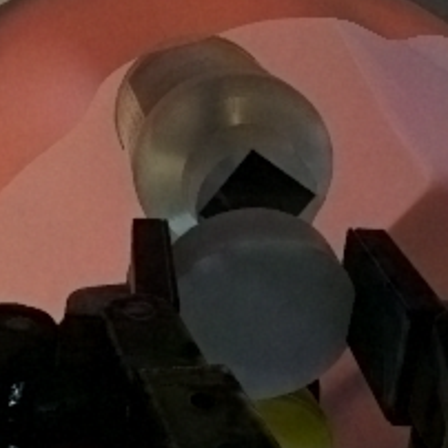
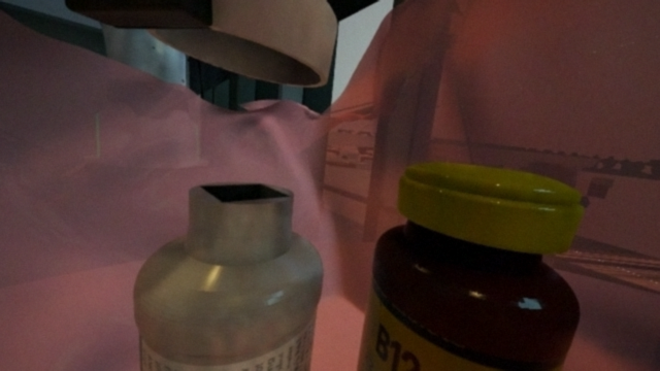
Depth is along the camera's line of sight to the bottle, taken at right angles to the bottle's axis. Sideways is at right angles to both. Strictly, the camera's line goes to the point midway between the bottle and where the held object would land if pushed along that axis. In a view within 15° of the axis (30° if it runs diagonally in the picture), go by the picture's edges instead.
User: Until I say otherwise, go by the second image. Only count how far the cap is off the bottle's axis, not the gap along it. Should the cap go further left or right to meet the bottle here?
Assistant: right
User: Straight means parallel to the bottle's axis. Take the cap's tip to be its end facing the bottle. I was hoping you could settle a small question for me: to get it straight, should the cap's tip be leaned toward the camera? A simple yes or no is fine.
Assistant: Yes
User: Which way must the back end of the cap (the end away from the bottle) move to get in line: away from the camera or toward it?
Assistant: Away from the camera
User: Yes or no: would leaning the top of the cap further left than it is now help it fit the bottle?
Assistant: yes
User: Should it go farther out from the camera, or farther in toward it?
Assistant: Farther out from the camera, 12.2 mm.
